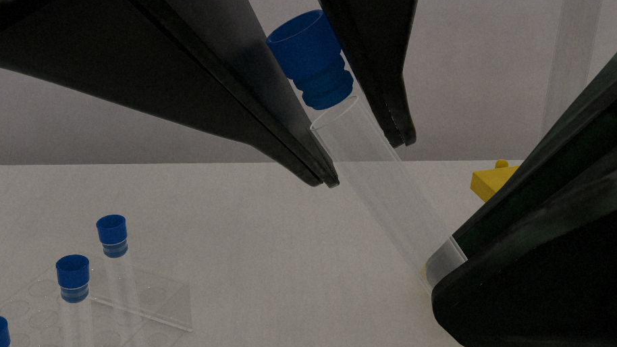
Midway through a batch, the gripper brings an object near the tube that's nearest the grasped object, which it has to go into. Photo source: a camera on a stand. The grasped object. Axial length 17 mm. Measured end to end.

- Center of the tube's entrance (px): (333, 112)
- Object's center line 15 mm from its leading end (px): (298, 33)
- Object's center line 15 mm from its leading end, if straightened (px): (290, 36)
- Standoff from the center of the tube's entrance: 2.8 mm
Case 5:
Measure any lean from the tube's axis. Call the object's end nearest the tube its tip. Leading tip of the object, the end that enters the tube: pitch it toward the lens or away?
Toward the lens
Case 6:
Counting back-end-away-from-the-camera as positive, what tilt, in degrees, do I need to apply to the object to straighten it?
10.7 degrees
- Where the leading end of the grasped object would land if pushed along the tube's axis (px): (340, 108)
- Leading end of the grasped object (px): (332, 97)
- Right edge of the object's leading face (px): (355, 84)
